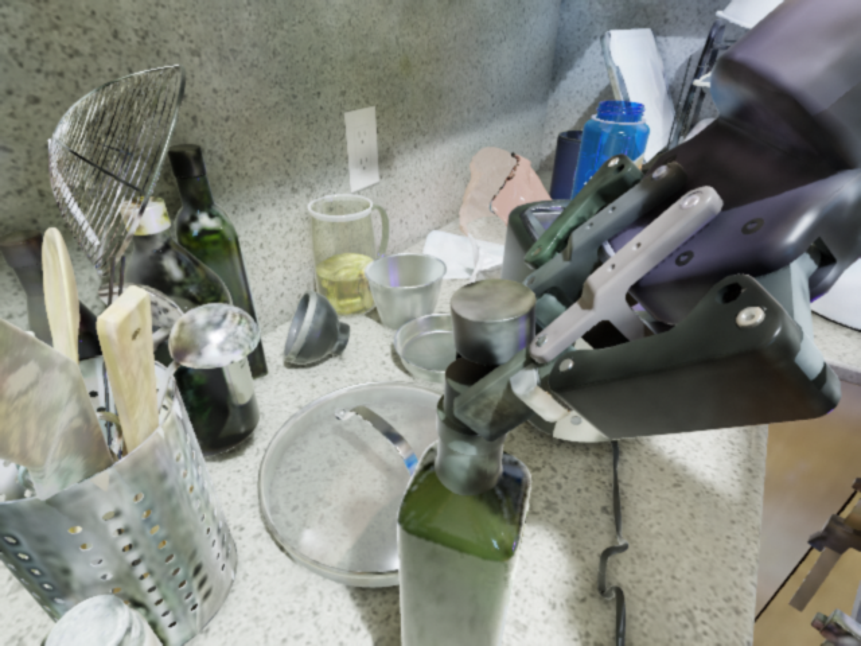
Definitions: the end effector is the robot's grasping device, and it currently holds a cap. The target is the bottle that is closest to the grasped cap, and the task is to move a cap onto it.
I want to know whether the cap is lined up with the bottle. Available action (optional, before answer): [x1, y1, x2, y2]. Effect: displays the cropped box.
[400, 270, 570, 440]
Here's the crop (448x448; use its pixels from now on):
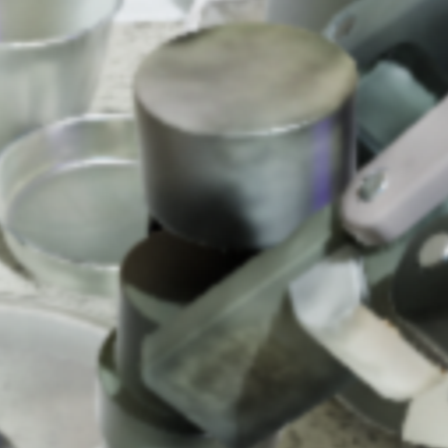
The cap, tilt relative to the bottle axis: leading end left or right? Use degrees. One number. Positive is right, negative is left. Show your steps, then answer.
Leading end at (247, 189)
10 mm back along its center line: (245, 129)
If it were straight, that would be at (253, 130)
The difference has a component of 8.3 px left
At about 7.28 px/mm, that's 8.3 / 7.28 = 1.1 mm
Its tail end leans asin(1.1 / 10) = 6° that way, so its leading end points right
Answer: 6
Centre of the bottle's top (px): (201, 275)
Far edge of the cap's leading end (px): (251, 132)
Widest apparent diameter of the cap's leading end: 211 px
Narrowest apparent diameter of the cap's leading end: 121 px
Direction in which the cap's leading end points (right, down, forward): [0.10, 0.84, 0.53]
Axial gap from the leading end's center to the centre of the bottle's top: 15.2 mm
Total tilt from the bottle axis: 7°
